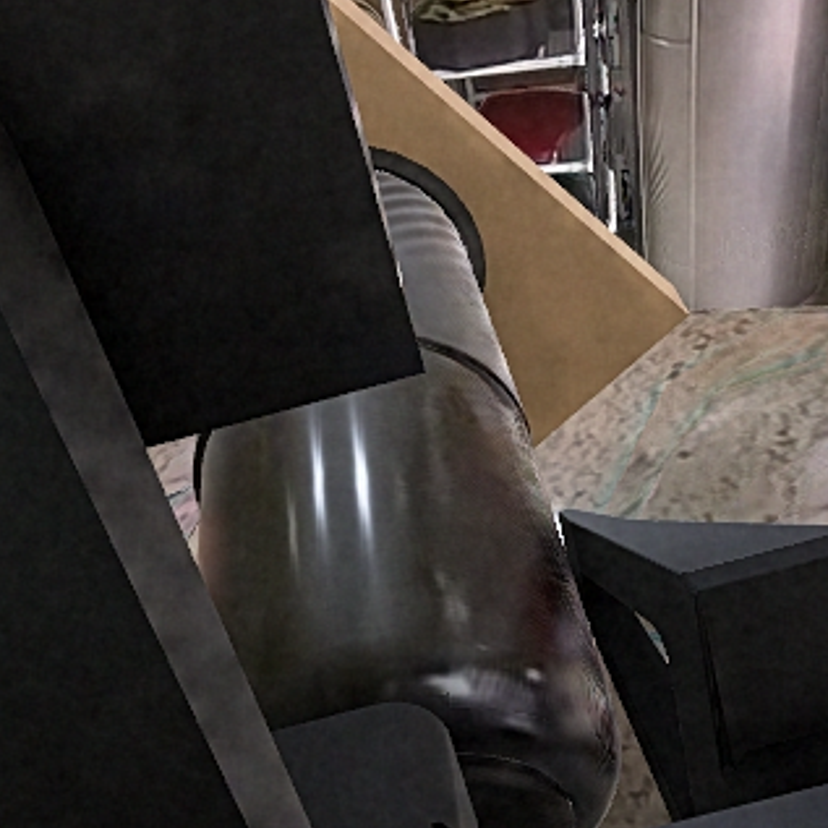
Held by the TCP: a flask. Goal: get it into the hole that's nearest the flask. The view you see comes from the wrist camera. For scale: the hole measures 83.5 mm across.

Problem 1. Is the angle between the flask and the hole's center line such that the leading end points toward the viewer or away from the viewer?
away
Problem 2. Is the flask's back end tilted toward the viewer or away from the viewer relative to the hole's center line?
toward
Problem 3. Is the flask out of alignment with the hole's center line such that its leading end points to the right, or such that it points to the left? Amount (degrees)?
left, 4 degrees
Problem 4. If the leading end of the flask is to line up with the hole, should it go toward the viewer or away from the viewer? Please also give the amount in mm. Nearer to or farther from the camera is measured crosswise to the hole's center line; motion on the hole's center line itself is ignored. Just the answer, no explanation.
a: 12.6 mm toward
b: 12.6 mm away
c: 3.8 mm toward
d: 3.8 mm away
b
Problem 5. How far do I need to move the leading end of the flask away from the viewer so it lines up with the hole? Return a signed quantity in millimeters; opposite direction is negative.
12.6
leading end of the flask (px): (344, 292)
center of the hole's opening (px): (350, 280)
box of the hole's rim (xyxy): [228, 162, 469, 377]
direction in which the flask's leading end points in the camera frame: [-0.15, -0.62, 0.77]
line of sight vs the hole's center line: 30 degrees
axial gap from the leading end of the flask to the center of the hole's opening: 29.8 mm
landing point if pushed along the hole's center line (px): (344, 246)
